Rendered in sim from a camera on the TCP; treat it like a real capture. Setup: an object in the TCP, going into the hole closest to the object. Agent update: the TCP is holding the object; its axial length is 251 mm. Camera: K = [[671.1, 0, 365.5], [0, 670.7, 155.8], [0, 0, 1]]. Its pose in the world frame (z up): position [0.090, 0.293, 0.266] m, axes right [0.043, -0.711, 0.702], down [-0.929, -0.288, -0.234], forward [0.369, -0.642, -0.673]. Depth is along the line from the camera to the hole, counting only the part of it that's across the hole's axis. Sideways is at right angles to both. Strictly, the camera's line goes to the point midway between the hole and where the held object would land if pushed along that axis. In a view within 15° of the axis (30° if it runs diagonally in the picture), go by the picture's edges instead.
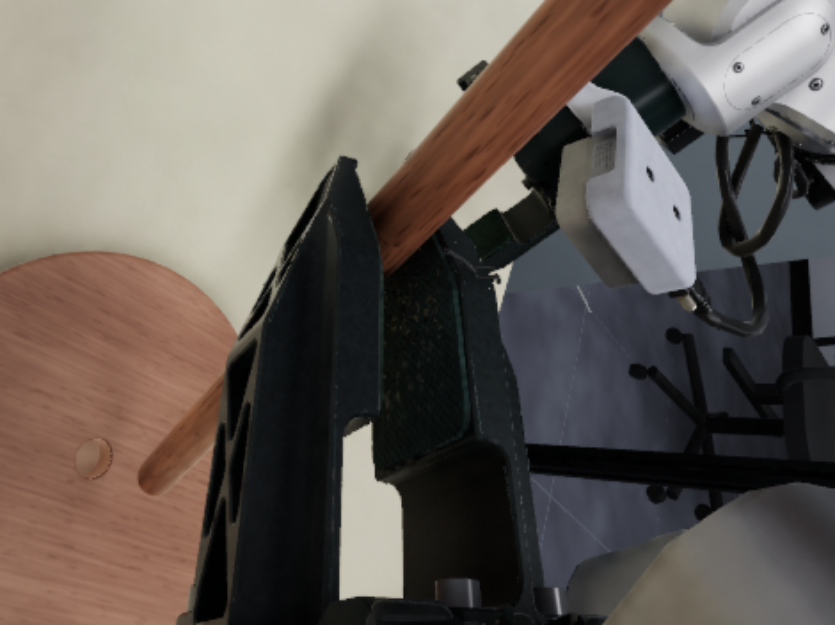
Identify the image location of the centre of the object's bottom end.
(155, 476)

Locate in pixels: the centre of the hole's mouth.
(94, 458)

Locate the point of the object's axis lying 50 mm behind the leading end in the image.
(208, 421)

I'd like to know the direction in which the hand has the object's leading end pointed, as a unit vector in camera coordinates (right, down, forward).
[-0.48, 0.60, 0.64]

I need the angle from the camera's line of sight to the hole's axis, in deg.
25°

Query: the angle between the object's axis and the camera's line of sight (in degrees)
21°

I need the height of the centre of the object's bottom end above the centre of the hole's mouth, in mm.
33.1 mm

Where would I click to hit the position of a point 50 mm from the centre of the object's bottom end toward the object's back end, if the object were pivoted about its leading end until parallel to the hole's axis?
(247, 492)

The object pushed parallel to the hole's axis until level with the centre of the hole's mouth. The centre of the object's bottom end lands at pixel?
(109, 468)

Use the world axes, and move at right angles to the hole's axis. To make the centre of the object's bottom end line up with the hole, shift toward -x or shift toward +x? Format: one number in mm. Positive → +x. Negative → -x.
3.1

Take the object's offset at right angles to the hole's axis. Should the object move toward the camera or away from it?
toward

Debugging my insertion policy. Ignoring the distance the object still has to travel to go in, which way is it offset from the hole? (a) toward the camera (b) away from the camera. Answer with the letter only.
b

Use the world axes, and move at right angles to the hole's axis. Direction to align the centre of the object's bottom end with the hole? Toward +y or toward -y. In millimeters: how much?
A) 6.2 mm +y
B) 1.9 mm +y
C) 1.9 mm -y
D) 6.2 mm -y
A

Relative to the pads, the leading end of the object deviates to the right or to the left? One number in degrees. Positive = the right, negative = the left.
0

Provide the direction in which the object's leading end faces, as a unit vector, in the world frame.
[-0.35, -0.24, -0.91]

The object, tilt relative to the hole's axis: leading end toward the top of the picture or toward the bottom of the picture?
Down

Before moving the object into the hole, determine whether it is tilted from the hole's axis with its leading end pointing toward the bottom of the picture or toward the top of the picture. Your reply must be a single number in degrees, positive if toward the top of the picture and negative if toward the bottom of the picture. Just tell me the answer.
-18

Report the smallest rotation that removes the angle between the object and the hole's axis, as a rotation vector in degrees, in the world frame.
[14, -20, 0]

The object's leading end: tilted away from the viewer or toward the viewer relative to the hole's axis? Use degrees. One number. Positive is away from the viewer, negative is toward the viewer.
17

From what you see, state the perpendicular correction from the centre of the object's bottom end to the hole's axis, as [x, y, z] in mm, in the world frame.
[3.1, 6.2, 0.0]

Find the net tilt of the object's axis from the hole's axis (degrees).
25°
